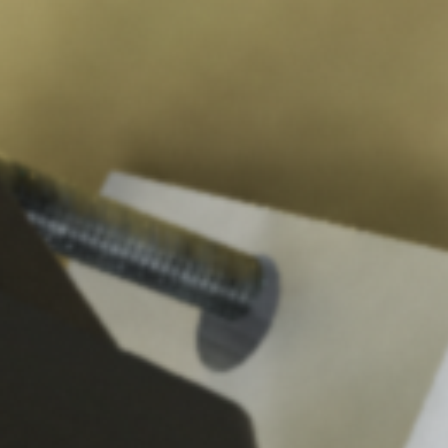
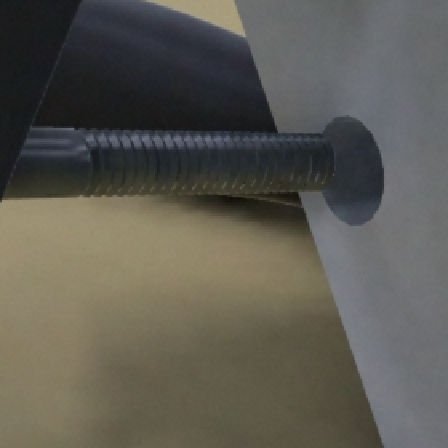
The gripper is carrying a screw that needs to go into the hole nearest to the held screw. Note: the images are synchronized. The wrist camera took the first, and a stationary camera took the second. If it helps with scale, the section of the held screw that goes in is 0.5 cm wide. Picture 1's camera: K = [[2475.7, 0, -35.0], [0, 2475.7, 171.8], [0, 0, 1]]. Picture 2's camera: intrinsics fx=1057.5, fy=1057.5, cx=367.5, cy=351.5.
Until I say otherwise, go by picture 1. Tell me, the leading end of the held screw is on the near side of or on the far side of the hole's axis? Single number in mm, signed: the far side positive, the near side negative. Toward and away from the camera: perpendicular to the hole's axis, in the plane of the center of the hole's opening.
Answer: -1.5
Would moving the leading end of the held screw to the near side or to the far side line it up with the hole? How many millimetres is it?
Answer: Far side, 1.5 mm
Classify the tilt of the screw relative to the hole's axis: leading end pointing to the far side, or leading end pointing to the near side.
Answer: Far side
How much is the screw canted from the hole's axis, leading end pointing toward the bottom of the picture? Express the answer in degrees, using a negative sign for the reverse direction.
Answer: -4
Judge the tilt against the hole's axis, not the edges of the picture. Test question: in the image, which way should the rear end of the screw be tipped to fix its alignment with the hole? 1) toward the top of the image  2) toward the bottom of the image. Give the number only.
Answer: 1
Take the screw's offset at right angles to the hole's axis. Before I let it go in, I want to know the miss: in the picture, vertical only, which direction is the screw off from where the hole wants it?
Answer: Up
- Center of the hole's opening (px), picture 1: (237, 312)
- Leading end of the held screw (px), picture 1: (245, 289)
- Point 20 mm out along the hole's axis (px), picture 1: (16, 203)
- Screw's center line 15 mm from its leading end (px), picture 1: (82, 225)
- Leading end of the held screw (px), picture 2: (321, 162)
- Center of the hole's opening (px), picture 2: (349, 171)
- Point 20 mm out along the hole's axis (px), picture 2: (138, 204)
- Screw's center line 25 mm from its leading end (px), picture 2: (46, 163)
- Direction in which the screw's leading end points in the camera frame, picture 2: [0.75, -0.12, 0.65]
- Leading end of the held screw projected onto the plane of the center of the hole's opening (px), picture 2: (333, 160)
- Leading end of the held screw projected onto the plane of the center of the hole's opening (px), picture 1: (258, 295)
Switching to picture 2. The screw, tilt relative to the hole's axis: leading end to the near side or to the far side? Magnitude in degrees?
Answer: Far side, 3°
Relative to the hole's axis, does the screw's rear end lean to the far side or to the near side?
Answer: Near side
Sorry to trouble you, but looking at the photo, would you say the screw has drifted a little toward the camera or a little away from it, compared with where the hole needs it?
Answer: away
